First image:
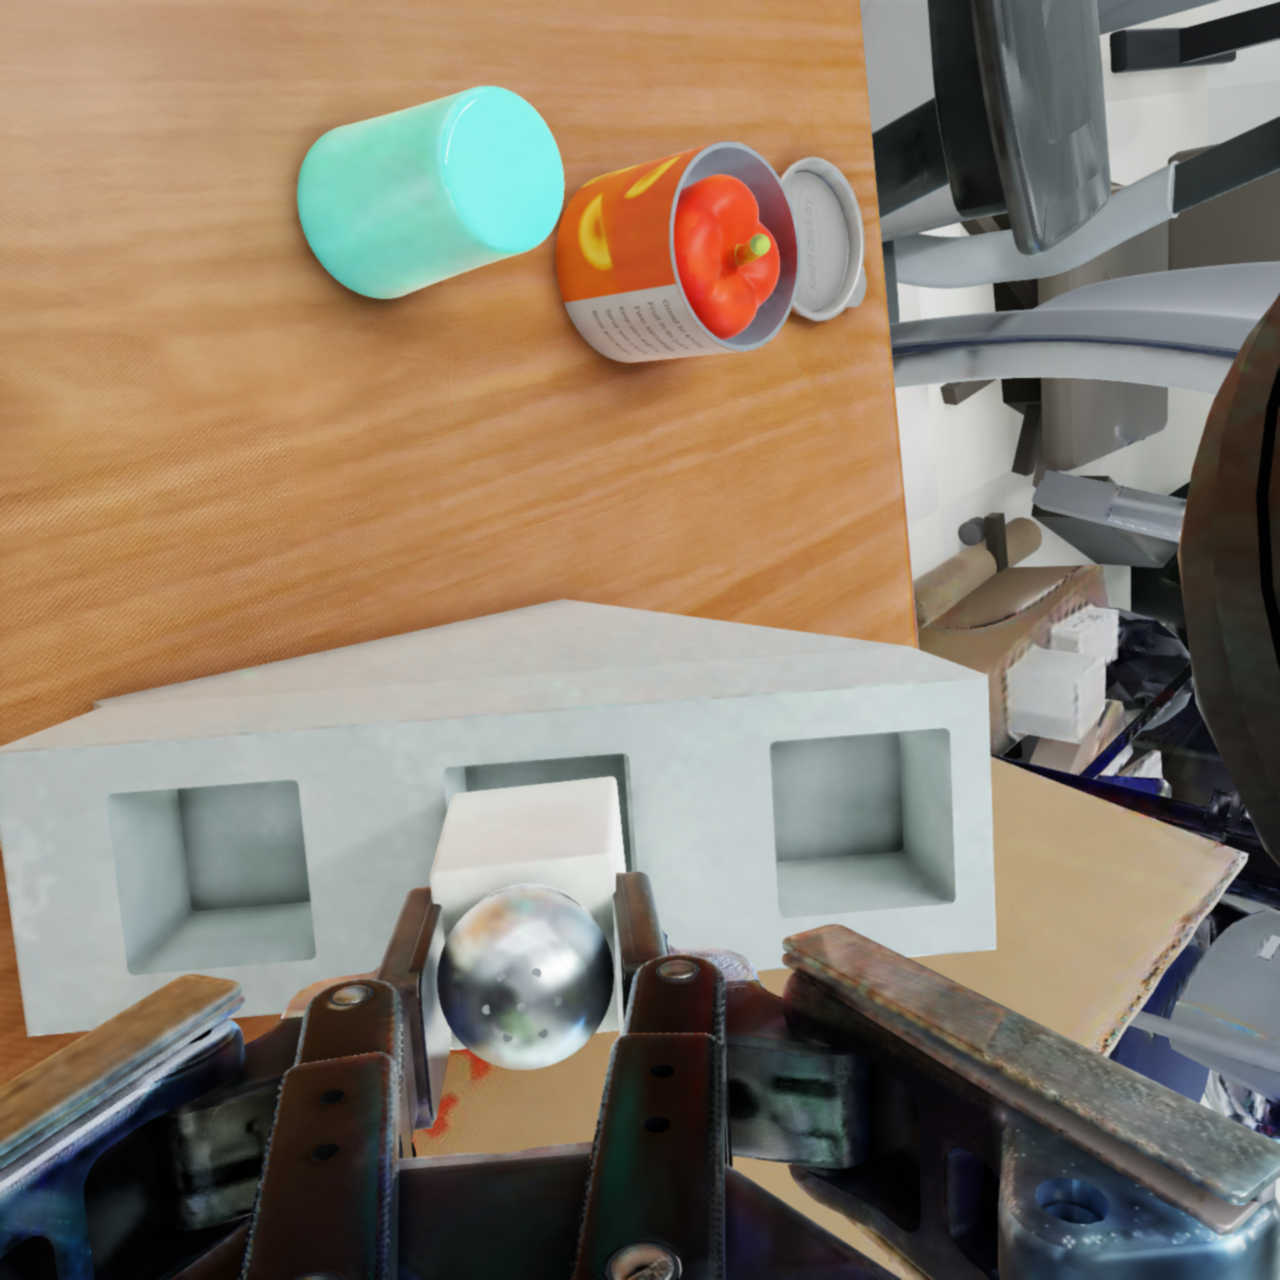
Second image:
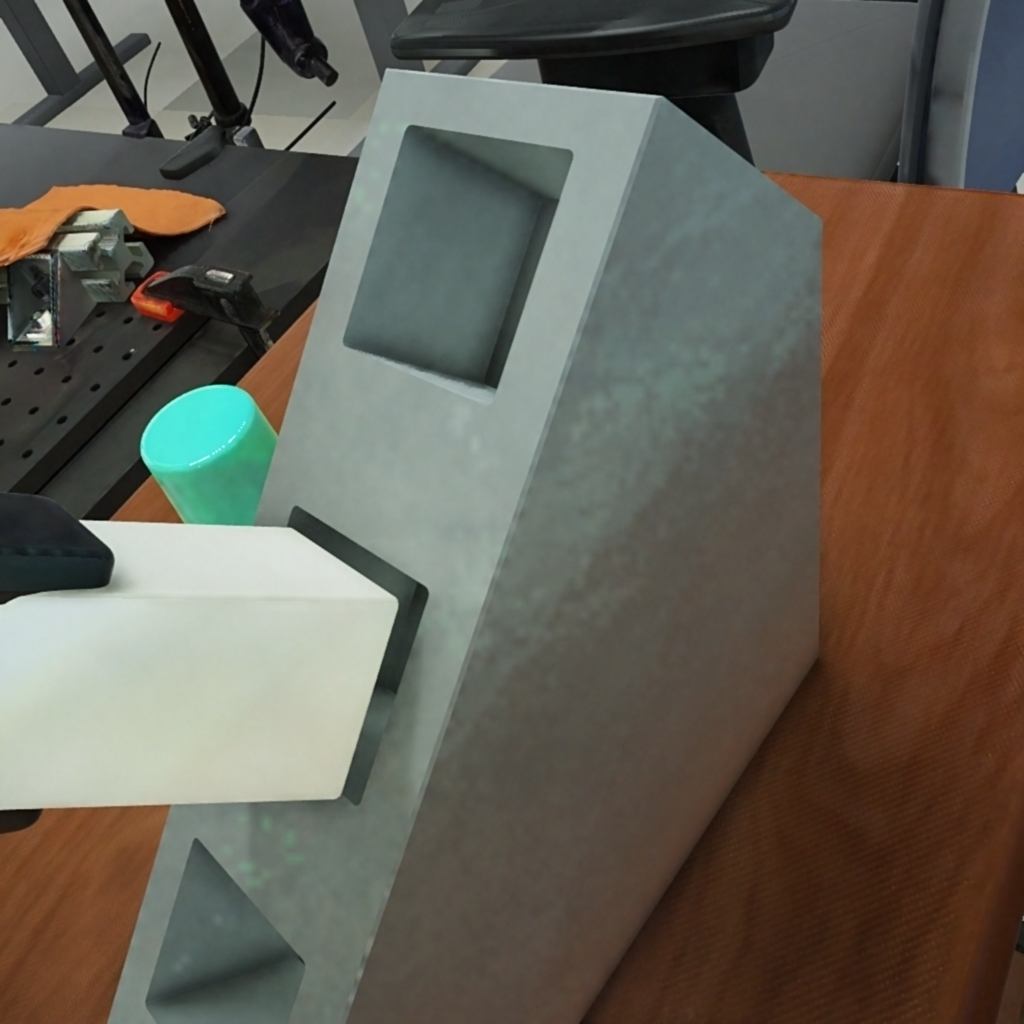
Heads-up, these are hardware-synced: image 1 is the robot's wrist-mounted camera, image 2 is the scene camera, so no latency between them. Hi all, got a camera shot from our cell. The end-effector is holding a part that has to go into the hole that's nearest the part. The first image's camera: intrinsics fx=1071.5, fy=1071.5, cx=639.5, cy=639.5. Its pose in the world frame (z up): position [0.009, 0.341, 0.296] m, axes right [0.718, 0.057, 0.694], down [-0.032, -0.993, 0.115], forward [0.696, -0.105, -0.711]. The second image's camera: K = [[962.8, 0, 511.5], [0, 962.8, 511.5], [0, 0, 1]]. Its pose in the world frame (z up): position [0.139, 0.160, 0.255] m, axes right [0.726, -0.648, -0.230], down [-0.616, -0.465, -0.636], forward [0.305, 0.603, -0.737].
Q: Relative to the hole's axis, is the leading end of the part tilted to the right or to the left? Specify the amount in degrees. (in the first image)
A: right, 1°
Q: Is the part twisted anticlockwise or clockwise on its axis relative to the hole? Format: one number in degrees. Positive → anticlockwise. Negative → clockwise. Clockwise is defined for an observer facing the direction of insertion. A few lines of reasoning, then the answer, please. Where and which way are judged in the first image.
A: Across its leading end, its midline runs from [459, 875] to [624, 856]
Matched to the hole, that would run from [459, 872] to [624, 858]
So it's rolled about 2° anticlockwise
Answer: +2
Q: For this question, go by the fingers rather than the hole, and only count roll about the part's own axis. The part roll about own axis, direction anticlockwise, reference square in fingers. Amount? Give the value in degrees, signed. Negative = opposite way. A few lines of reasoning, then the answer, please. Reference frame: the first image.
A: Across its leading end, its midline runs from [459, 875] to [624, 856]
Square in the fingers, that would run from [459, 871] to [624, 859]
So it's rolled about 2° anticlockwise
Answer: +2
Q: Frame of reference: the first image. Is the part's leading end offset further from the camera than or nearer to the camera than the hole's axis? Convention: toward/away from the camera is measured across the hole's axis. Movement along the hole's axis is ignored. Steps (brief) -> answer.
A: The first image: leading end at [542, 865], hole at [543, 850]
The second image: leading end at [315, 656], hole at [324, 648]
Let g be the gap along the axis, d the offset away from the first image's camera, and s the offset to the right in the first image
s ≈ 0.1 mm
In the first image it looks 3.2 mm out along the axis: 0.3 g + 0.95 d = 3.2
In the second image it looks 1.5 mm out along the axis: 0.78 g - 0.5 d - 0.38 s = 1.5
Solving: g = 3.4 mm, d = 2.3 mm
Answer: further
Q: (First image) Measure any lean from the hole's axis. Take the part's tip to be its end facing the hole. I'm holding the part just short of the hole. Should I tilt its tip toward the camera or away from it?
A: Toward the camera.
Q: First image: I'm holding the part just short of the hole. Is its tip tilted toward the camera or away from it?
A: Away from the camera.
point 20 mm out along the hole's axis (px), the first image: [540, 881]
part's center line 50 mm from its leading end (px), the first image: [531, 939]
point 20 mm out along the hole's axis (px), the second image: [223, 651]
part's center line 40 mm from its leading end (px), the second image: [75, 655]
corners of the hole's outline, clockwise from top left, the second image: [293, 503], [430, 589], [358, 809], [236, 696]
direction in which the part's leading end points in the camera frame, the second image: [0.70, 0.11, 0.71]
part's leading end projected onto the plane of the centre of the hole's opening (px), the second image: [331, 655]
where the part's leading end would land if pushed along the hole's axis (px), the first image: [542, 860]
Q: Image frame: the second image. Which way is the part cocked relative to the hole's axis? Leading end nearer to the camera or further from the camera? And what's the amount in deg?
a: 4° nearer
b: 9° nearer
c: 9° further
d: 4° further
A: a
